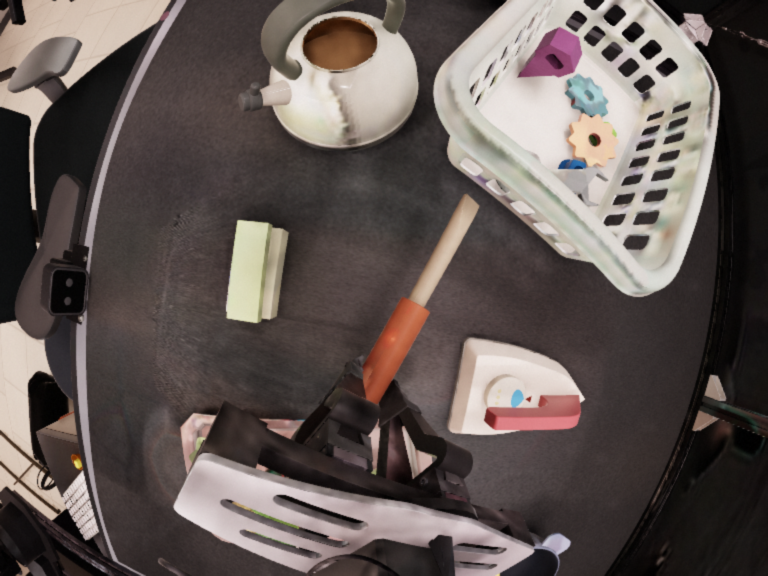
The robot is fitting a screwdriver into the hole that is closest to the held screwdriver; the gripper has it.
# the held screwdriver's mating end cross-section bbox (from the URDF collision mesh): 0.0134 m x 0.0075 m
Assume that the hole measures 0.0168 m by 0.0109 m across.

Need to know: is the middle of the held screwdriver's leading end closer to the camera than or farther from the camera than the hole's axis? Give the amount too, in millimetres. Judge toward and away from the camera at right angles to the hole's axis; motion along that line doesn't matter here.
Closer, 3.6 mm
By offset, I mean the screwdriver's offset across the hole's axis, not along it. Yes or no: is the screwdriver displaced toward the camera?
Yes
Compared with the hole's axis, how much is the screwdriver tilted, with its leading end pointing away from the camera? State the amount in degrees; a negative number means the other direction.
5
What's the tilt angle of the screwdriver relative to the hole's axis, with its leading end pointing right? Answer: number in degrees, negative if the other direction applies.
-2
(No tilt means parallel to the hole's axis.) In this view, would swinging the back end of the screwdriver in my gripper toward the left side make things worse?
No
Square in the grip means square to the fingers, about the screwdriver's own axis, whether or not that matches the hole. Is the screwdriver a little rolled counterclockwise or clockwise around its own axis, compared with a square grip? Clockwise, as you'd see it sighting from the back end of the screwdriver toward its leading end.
Clockwise
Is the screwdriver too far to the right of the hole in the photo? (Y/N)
N
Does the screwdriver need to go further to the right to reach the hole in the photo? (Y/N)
Y
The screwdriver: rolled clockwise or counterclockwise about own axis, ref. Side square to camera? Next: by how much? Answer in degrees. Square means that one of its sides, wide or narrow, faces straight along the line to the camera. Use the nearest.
Clockwise, 33°
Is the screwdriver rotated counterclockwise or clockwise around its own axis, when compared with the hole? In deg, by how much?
Clockwise, 5°
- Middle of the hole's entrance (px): [554, 61]
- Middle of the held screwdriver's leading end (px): [472, 199]
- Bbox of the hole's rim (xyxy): [545, 53, 563, 69]
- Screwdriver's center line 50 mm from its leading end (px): [437, 265]
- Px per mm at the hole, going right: 1.2
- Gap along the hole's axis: 156.7 mm
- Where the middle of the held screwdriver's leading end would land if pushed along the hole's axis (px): [551, 56]
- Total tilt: 5°
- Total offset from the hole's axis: 5.4 mm
